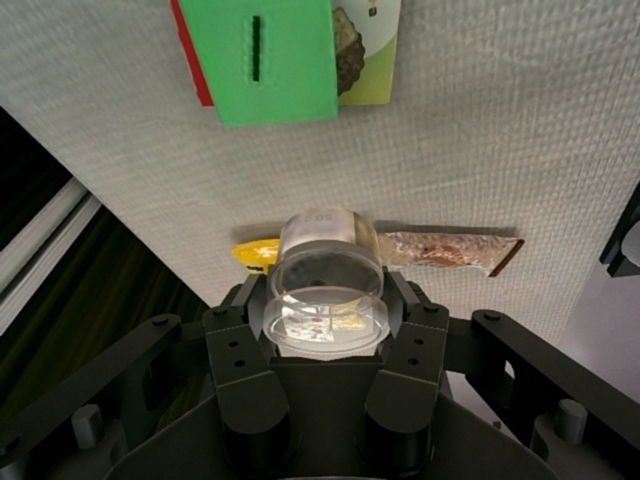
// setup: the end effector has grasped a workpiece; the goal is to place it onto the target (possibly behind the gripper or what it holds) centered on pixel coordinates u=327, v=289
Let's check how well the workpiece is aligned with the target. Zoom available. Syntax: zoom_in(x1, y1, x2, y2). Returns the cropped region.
zoom_in(230, 210, 420, 400)
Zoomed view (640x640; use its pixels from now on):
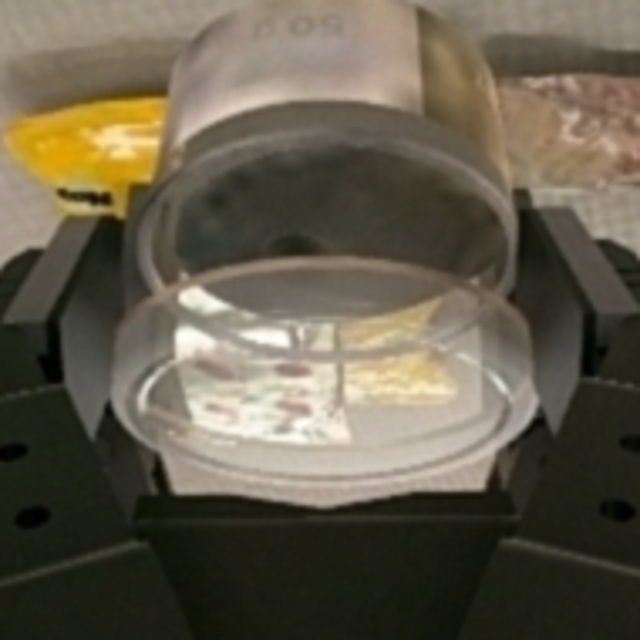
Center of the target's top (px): (329, 266)
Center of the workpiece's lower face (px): (324, 364)
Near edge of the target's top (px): (330, 135)
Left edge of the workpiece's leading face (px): (111, 363)
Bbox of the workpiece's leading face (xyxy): [110, 254, 540, 444]
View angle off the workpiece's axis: 65°
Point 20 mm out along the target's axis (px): (328, 384)
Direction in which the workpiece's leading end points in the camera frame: [0.01, -0.78, 0.63]
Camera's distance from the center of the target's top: 16.7 cm
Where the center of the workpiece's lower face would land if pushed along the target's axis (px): (324, 290)
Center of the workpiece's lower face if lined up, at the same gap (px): (328, 341)

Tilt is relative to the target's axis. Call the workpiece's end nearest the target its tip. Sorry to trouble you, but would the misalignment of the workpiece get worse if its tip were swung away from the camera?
No

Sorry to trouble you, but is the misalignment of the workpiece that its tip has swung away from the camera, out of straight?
No

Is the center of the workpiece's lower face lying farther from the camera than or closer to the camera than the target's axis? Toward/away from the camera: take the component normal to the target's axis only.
Farther

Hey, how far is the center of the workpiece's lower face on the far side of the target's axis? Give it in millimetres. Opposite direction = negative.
6.4

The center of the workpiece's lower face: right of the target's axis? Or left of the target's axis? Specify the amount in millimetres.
0.6 mm left
